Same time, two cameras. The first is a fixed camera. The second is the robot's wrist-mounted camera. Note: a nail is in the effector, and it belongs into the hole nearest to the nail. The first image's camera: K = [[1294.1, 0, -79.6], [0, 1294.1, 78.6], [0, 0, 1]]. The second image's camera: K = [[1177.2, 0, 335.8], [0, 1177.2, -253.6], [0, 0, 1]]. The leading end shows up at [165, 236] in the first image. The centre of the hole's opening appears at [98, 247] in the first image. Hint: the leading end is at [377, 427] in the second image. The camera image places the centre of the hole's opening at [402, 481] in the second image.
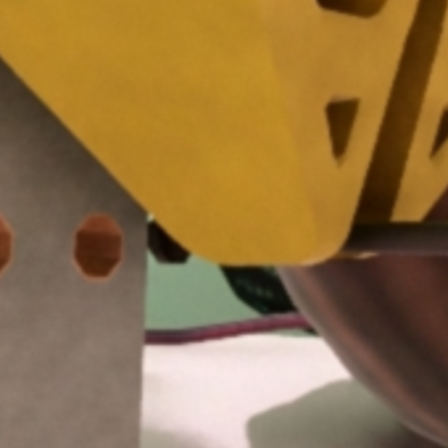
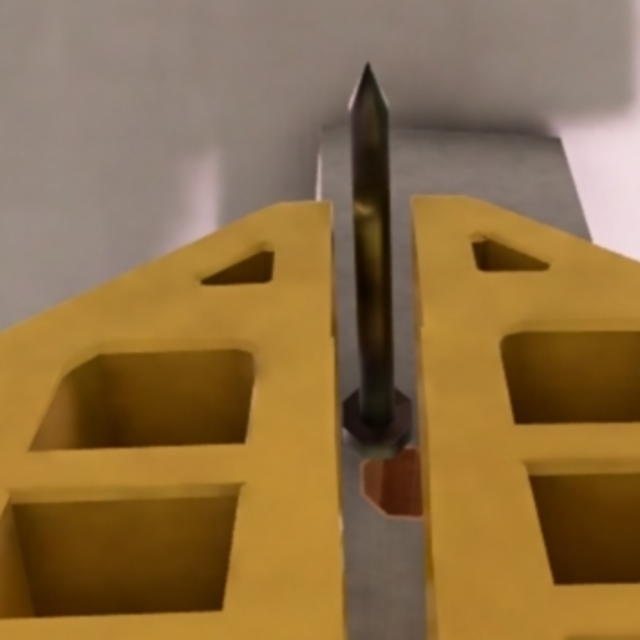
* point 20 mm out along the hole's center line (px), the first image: [241, 266]
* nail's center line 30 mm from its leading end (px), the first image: [441, 238]
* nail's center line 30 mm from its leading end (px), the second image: [368, 118]
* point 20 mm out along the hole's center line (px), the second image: [421, 281]
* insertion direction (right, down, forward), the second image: [-0.06, 0.96, 0.28]
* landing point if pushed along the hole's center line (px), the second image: [371, 498]
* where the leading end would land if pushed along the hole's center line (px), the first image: [117, 231]
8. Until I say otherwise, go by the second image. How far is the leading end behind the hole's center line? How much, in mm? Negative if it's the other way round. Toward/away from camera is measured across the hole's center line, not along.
-2
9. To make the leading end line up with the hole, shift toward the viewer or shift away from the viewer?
away
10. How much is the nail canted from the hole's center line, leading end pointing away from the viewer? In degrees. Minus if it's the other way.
5
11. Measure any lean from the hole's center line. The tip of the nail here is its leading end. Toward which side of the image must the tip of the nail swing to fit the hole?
Left
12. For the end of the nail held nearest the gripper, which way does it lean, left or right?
left
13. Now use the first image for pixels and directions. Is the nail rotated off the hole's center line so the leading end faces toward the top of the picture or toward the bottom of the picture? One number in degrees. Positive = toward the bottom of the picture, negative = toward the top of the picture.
5
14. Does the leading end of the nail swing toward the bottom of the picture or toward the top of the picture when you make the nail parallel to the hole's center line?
up
